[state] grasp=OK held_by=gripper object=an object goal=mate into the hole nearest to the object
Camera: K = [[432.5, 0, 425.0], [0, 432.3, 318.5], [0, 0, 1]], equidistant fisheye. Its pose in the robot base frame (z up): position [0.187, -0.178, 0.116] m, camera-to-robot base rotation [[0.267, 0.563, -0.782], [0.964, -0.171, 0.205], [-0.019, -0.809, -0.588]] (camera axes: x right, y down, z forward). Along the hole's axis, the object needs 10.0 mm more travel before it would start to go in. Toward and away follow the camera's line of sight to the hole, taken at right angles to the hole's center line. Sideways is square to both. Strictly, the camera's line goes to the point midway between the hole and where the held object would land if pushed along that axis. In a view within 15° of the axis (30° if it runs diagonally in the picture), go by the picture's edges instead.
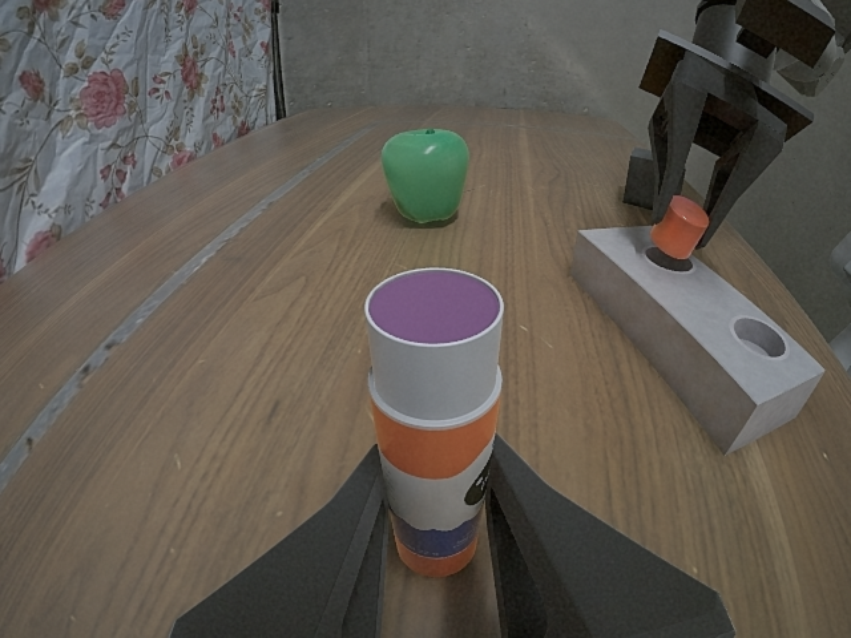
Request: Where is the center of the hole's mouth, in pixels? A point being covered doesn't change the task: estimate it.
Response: (669, 258)

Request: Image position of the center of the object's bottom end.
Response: (670, 242)

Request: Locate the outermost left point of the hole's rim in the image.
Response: (645, 251)

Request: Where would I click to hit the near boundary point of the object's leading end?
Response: (666, 254)

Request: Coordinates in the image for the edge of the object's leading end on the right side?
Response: (689, 254)

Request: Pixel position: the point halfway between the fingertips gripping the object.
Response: (677, 235)

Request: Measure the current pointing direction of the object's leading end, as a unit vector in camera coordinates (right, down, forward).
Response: [-0.10, 0.61, 0.78]

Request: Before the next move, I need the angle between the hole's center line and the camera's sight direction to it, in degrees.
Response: 67

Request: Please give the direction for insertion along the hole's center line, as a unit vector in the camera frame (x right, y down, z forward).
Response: [0.02, 0.81, 0.59]

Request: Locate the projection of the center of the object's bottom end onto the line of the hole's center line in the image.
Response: (673, 243)

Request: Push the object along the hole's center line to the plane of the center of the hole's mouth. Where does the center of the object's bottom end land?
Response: (666, 257)

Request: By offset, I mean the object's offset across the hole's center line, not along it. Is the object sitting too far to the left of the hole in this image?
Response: Yes

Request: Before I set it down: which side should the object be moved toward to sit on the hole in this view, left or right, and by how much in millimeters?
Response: Right, 1.8 millimeters

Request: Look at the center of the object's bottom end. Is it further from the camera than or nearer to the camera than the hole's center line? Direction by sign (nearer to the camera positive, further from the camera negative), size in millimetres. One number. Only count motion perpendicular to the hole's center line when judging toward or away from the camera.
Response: 0.0

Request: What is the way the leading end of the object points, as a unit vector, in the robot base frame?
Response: [-0.30, -0.04, -0.95]

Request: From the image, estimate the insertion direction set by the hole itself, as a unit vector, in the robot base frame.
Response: [0.00, 0.00, -1.00]

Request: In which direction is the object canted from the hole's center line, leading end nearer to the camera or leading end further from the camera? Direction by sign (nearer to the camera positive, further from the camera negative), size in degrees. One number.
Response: -9

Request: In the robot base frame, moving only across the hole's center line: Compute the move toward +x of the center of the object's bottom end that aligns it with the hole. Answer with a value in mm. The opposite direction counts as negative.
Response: +1.4

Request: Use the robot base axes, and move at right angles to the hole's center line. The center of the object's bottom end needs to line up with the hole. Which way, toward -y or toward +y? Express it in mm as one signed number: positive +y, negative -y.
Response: +1.1

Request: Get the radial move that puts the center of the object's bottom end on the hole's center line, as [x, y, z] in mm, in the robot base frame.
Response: [1.4, 1.1, 0.0]

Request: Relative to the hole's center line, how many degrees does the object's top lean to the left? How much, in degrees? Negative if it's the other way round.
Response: -15

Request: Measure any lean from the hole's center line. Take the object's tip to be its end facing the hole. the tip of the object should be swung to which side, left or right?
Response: right

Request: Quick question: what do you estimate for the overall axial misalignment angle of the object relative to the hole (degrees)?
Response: 17
